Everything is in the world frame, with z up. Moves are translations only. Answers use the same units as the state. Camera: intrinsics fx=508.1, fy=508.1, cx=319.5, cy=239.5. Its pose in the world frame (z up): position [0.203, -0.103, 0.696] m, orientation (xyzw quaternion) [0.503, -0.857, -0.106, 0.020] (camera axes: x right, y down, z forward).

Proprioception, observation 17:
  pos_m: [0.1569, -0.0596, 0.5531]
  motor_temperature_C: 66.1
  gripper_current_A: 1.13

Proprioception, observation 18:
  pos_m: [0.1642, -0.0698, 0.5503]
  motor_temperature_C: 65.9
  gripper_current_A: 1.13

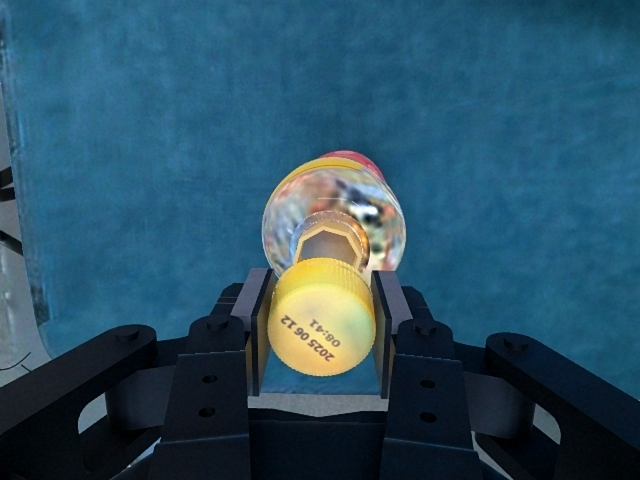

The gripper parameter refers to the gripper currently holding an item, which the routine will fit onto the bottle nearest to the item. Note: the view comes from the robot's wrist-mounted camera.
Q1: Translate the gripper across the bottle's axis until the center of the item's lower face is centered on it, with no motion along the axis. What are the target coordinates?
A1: [0.1688, -0.0717, 0.5503]

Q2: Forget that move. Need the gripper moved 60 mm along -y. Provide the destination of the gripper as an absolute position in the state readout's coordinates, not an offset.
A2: [0.1642, -0.1298, 0.5503]

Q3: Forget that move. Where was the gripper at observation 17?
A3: [0.1569, -0.0596, 0.5531]
